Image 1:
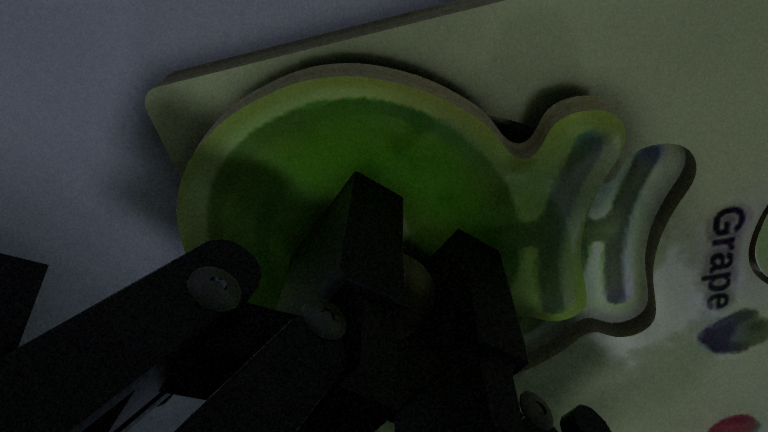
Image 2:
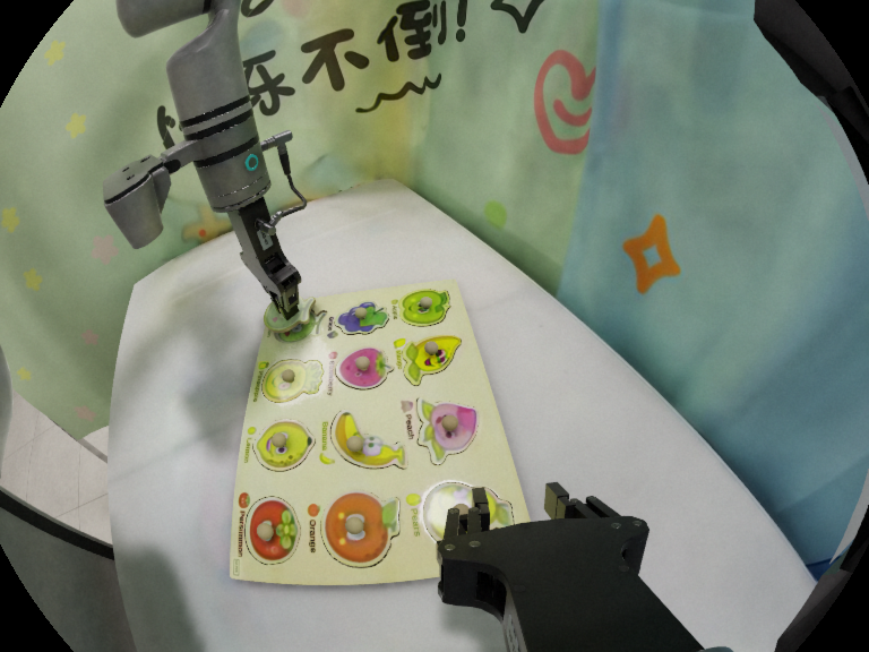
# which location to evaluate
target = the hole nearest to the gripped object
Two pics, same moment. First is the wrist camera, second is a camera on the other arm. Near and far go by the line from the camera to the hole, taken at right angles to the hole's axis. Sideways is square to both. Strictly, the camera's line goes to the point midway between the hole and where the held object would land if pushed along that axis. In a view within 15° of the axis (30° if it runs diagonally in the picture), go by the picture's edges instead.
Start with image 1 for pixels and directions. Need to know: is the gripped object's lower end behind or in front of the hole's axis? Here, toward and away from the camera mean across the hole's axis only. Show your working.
Image 1: leading end at x=403, y=229, hole at x=495, y=264
Image 2: leading end at x=290, y=312, hole at x=300, y=323
Let g be the gap along the axis, d the offset away from image 1's camera, and s the offset to the right in image 1
s ≈ -13.5 mm
In image 1 it looks -7.5 mm out along the axis: 0.62 g + 0.78 d + 0.09 s = -7.5
In image 2 it looks 15.9 mm out along the axis: 0.77 g - 0.56 d - 0.31 s = 15.9
Solving: g = 5.9 mm, d = -12.8 mm
So: In front
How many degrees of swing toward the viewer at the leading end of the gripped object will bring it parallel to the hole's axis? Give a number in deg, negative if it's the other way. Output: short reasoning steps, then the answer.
Leading end at x=403, y=229
10 mm back along its center line: x=403, y=277
If it were straight, that would be at x=402, y=271
The difference has a component of 5.8 px away from the viewer
At about 6.05 px/mm, that's 5.8 / 6.05 = 1.0 mm
Its back end leans asin(1.0 / 10) = 6° that way, so its leading end points toward the viewer
So: -6
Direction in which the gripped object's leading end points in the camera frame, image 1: [0.02, -0.61, 0.79]
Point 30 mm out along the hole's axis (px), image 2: x=292, y=303
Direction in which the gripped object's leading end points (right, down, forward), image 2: [0.02, 0.63, 0.78]
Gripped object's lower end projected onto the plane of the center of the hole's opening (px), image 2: x=292, y=316
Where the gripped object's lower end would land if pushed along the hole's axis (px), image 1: x=404, y=207
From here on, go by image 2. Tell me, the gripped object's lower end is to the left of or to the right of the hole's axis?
Left
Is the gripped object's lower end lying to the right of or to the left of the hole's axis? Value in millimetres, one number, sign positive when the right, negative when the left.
-5.6
